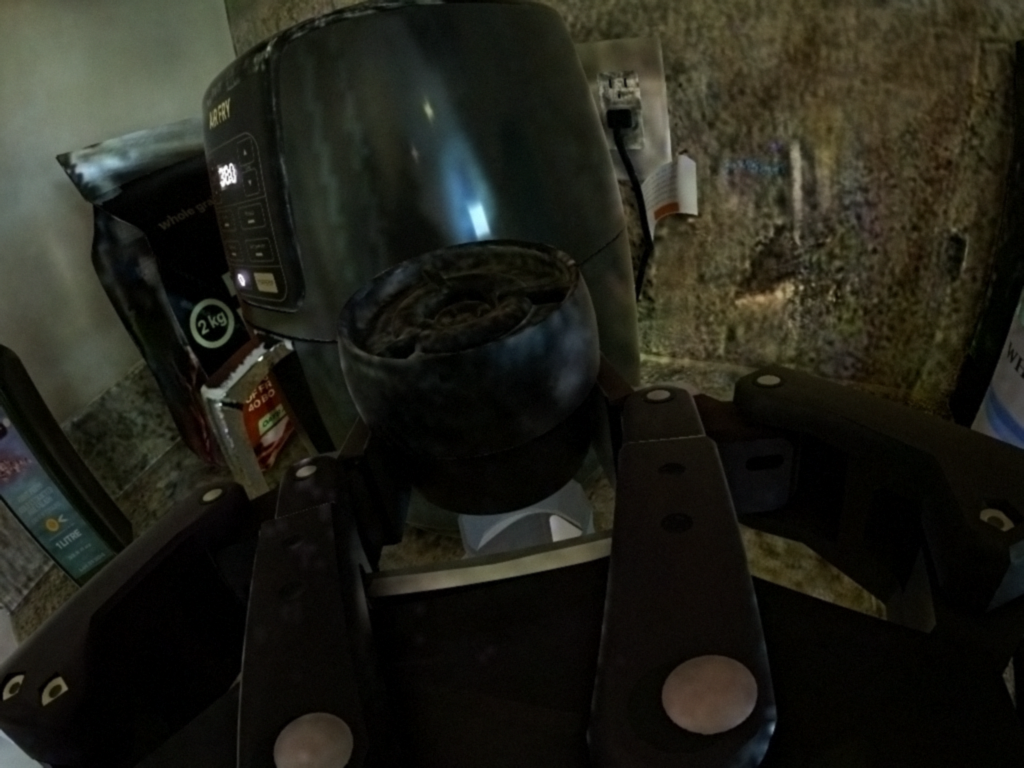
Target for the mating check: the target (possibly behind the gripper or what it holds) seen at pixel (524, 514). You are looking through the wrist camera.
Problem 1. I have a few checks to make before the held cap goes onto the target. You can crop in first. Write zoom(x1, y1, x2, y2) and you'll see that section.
zoom(250, 180, 740, 670)
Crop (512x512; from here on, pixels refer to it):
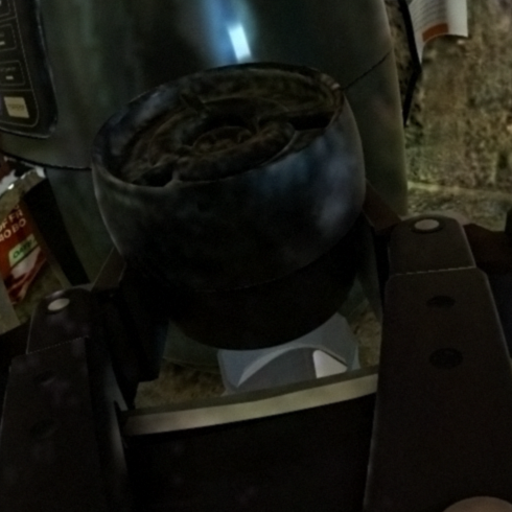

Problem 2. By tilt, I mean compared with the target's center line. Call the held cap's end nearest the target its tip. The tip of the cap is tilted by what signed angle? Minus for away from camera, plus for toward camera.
-3°

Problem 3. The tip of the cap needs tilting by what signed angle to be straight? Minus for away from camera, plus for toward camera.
+3°

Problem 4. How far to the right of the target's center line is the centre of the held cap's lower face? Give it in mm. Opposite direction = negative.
-2.9

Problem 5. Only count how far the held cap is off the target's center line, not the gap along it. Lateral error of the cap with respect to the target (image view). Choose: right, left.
Left

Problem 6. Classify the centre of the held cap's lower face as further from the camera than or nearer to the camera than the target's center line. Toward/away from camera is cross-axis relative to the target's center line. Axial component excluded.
Nearer

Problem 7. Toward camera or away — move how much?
4.9 mm away from the camera.

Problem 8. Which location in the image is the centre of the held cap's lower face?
[257, 272]

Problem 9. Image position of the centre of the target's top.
[286, 349]

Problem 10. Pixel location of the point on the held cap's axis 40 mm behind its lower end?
[218, 121]

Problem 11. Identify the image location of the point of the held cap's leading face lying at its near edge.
[274, 350]

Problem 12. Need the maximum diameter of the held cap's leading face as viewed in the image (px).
198 px

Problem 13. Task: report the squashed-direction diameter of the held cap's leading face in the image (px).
138 px

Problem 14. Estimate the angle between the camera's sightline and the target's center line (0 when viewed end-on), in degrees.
40°

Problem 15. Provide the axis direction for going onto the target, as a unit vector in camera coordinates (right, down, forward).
[0.16, 0.81, 0.56]

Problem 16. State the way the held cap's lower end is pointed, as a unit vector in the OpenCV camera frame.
[0.16, 0.78, 0.61]

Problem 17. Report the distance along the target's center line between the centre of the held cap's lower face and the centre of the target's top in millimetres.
35.1 mm

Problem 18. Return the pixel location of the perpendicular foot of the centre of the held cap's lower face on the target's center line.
[266, 257]

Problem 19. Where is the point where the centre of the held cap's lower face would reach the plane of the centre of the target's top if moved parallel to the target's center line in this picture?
[279, 364]
